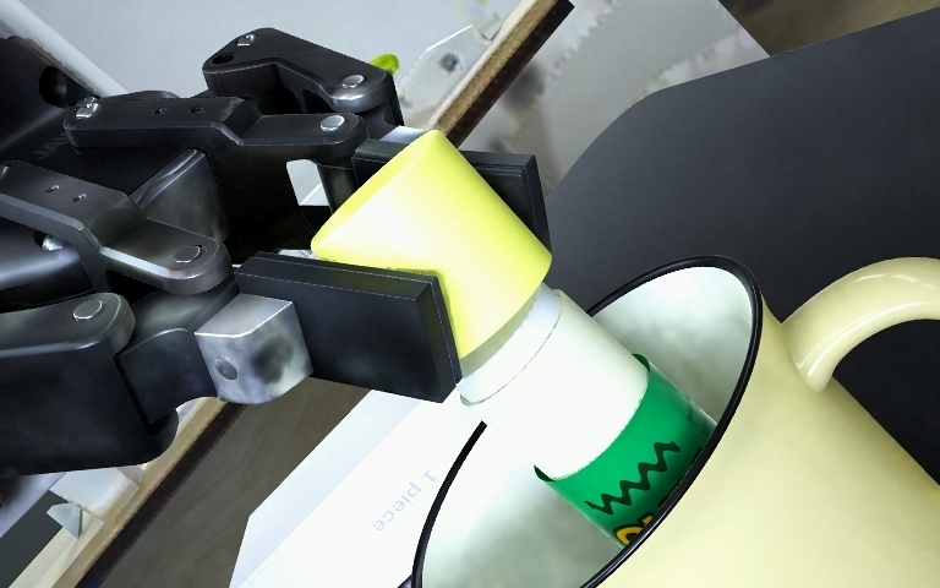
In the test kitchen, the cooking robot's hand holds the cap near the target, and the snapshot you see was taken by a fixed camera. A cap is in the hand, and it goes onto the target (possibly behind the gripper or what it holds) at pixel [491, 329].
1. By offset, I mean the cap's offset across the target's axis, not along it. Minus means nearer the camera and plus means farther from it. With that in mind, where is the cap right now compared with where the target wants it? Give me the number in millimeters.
-1.7 mm
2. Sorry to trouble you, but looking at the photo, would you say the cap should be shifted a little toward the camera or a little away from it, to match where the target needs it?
away
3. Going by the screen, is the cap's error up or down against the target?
The error is up on the screen.
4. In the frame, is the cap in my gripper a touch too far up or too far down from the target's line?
up
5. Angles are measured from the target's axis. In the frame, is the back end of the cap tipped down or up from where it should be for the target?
up
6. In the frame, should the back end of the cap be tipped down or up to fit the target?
down
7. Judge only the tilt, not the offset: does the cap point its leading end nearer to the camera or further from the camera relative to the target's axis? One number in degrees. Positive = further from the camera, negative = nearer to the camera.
-1
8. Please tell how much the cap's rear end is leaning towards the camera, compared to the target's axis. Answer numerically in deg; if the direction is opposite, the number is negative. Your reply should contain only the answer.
-1
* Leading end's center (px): (486, 310)
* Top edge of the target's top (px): (537, 276)
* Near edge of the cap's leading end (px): (504, 325)
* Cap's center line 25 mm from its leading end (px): (390, 206)
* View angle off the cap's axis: 76 degrees
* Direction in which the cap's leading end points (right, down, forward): [0.66, 0.72, 0.22]
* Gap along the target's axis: 3.3 mm
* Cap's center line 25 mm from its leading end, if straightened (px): (380, 217)
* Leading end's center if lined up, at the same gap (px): (477, 317)
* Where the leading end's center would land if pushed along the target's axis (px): (500, 322)
